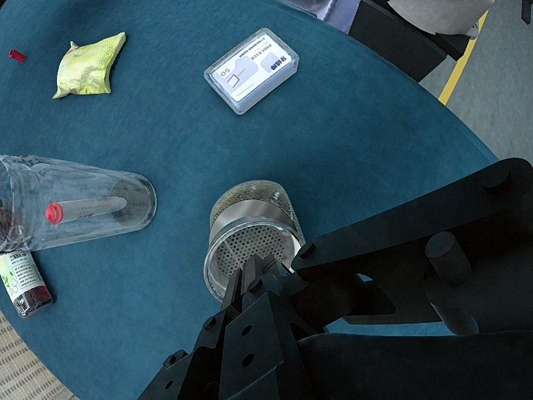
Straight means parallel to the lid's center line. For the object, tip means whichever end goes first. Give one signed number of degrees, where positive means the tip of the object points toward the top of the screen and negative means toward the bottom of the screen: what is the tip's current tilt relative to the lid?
18

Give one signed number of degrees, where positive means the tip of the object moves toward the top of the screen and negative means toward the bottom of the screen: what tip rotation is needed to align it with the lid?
-18

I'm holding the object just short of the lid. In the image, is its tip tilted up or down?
Up

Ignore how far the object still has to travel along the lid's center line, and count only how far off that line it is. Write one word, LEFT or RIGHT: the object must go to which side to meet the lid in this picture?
LEFT

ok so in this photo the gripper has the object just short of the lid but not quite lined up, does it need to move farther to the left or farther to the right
farther to the left

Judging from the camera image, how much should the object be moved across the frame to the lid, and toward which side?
4.1 mm toward the left

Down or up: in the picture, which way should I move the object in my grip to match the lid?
down

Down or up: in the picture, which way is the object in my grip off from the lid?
up

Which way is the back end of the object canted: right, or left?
It's canted right.
